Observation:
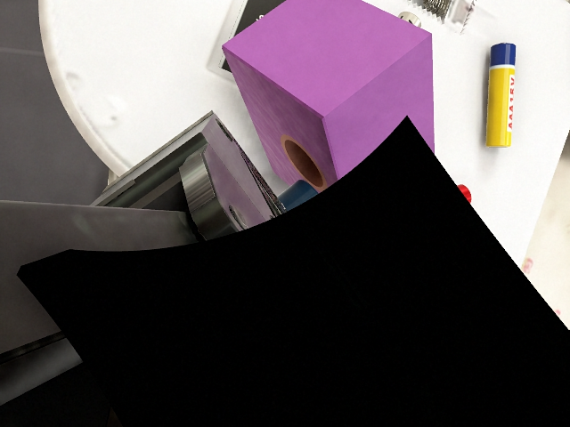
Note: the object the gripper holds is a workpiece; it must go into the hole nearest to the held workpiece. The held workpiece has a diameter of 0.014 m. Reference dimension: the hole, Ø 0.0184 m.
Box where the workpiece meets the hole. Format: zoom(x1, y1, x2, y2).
zoom(260, 100, 430, 270)
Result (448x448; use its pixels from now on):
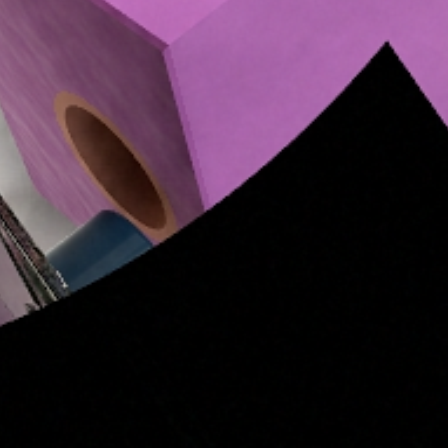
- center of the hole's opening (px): [114, 168]
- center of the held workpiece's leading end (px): [143, 255]
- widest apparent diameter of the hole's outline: 155 px
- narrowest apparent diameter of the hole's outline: 44 px
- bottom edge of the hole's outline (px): [162, 228]
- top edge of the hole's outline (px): [66, 108]
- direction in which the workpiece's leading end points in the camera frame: [0.77, -0.60, 0.20]
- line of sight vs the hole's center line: 74 degrees
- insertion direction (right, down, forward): [0.76, -0.62, 0.20]

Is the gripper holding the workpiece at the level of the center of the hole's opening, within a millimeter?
no
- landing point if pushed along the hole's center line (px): [182, 223]
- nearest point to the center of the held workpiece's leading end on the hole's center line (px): [76, 198]

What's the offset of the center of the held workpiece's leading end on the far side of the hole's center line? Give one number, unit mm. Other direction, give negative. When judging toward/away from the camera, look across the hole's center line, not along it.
-7.5

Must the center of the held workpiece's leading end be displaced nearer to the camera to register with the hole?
no

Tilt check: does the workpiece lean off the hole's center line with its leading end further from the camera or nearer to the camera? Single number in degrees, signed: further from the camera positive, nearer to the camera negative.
0
